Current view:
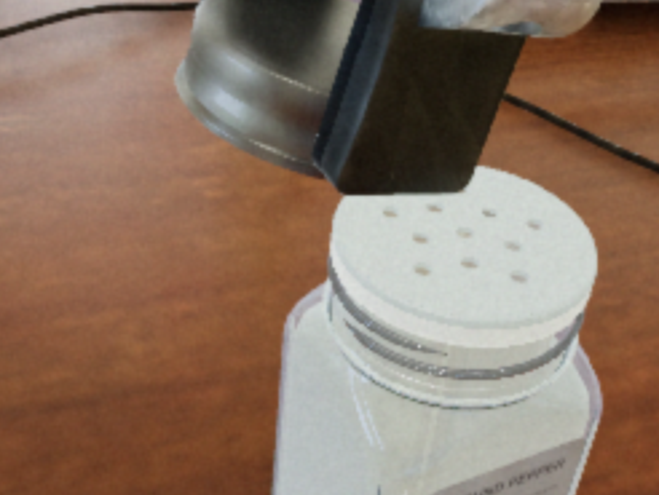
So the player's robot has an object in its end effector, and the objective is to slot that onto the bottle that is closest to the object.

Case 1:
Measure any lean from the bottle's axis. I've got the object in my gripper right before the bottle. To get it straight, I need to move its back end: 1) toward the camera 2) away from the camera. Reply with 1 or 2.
1
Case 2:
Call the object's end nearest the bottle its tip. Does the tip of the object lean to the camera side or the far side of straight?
It leans to the camera side, by 7.3°.
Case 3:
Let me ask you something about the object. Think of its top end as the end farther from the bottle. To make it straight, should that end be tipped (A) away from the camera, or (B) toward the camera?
B
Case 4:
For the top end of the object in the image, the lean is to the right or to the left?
right
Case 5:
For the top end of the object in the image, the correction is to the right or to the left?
left
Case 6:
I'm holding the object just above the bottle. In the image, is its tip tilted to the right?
No
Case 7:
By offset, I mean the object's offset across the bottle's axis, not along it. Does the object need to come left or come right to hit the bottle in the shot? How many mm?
Right, 23.9 mm
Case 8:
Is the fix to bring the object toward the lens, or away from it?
Toward the lens, 10.9 mm.
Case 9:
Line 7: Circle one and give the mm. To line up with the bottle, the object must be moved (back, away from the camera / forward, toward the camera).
Forward, toward the camera, 10.9 mm
